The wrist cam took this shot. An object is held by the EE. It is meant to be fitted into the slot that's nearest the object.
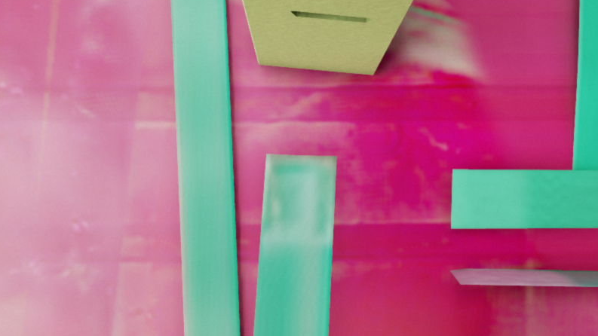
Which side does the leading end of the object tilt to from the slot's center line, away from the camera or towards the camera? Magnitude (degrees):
away, 9°

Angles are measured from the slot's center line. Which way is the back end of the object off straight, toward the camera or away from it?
Toward the camera, by 9°.

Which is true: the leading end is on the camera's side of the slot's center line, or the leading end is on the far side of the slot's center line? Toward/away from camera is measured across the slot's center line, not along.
far side

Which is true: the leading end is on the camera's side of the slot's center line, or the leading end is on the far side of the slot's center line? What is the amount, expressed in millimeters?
far side, 6.0 mm

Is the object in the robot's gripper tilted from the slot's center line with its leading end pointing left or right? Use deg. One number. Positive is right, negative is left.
-1

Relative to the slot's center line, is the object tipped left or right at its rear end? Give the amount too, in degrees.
right, 1°
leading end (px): (301, 153)
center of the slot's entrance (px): (331, 17)
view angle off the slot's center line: 69°
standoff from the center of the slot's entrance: 28.6 mm
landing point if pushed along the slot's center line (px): (312, 25)
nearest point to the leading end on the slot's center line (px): (320, 152)
